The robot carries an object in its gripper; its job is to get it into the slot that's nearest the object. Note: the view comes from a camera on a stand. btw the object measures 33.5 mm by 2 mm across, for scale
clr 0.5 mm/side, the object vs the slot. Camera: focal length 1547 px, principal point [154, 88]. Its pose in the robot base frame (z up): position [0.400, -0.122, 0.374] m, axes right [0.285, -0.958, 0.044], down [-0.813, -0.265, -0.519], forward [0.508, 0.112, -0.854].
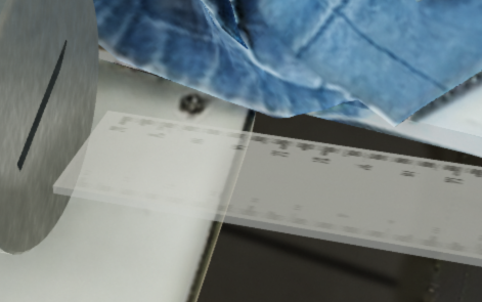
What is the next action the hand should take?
Turn the object 25° anticlockwise, as seen from its tail end. Move the object 9 mm toward the top of the picture and 16 mm nearer to the camera. Then push it straight in.
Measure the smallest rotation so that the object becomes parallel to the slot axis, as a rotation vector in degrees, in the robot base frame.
[1, 0, 1]
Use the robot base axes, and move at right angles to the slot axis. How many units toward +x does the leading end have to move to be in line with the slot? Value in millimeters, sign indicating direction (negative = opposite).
0
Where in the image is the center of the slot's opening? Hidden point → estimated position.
[43, 104]
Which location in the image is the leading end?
[81, 150]
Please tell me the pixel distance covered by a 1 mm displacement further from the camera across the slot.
1.7
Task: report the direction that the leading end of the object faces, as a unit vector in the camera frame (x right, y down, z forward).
[-0.94, -0.13, 0.33]
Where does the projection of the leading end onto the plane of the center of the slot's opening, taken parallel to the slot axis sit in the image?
[62, 147]
